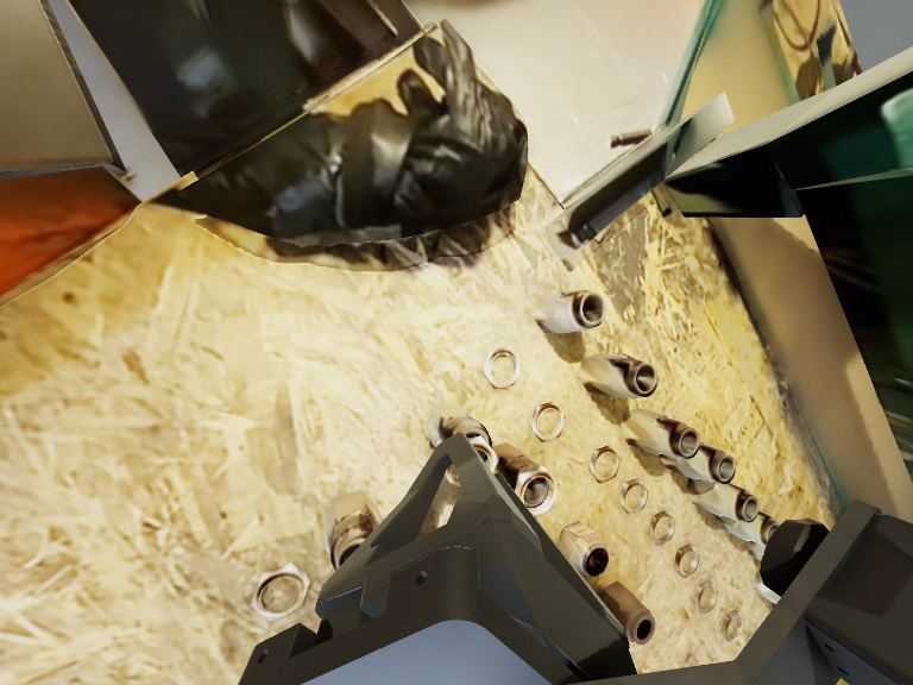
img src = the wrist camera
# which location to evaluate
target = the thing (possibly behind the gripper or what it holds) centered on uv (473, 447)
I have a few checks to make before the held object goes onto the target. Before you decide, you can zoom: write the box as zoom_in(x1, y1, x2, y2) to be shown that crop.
zoom_in(400, 420, 520, 540)
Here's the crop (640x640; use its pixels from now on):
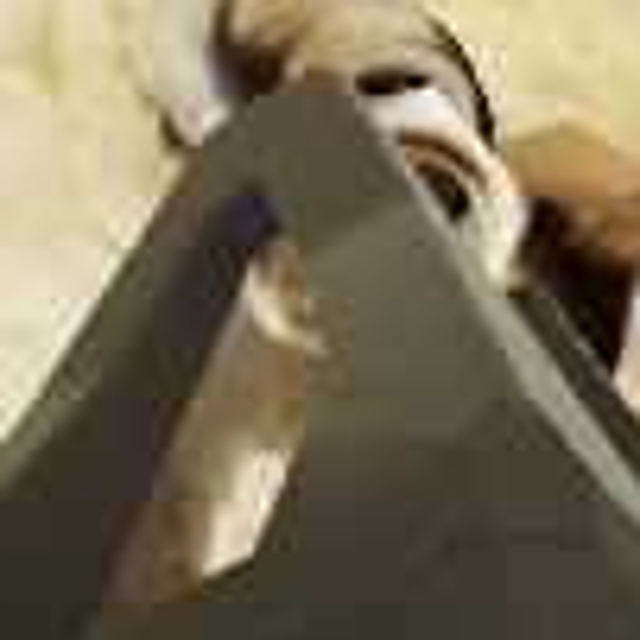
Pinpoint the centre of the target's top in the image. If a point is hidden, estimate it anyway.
[397, 147]
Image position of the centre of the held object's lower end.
[369, 222]
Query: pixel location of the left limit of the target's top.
[294, 160]
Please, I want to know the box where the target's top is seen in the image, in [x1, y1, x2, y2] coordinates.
[295, 38, 494, 255]
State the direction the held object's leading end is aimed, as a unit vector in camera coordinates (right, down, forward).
[-0.19, -0.25, 0.95]
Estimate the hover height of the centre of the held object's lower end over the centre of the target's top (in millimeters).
9.2
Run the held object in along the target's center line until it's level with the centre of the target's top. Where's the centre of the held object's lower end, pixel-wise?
[331, 189]
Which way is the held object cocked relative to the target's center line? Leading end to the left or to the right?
right
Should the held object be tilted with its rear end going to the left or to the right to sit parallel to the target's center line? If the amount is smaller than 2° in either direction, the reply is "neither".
right
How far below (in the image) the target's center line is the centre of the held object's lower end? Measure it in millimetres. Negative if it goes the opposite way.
3.3
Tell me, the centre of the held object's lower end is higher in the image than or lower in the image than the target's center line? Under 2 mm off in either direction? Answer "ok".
lower
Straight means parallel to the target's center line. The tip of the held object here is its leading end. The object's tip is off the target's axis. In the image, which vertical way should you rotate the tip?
Down
